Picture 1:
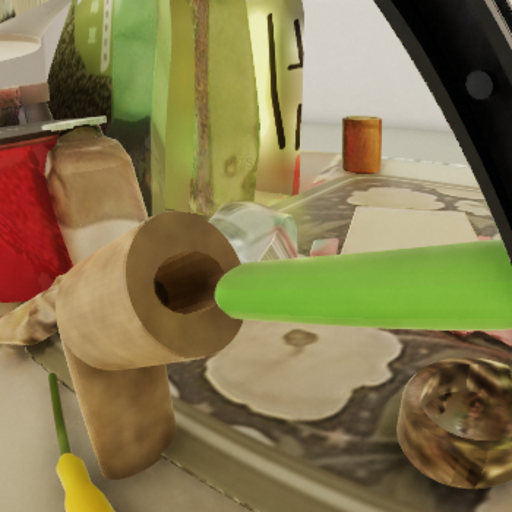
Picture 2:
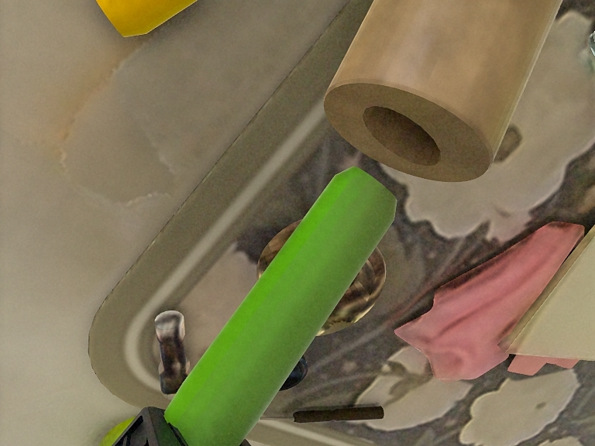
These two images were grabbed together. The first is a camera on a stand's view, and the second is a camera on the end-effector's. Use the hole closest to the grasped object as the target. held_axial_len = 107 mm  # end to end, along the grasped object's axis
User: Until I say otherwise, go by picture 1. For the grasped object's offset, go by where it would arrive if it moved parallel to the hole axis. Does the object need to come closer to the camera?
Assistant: Yes.
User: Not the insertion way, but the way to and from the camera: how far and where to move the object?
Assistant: 3.6 mm closer to the camera
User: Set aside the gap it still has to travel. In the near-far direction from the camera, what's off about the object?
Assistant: It's too far from the camera.
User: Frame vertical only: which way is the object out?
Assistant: Toward the bottom
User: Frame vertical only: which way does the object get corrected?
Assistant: Toward the top
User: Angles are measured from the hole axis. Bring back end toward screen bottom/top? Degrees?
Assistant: Toward screen top, 13°
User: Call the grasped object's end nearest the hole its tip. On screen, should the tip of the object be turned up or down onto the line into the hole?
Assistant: down
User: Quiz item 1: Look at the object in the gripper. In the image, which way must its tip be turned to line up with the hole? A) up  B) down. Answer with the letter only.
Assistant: B
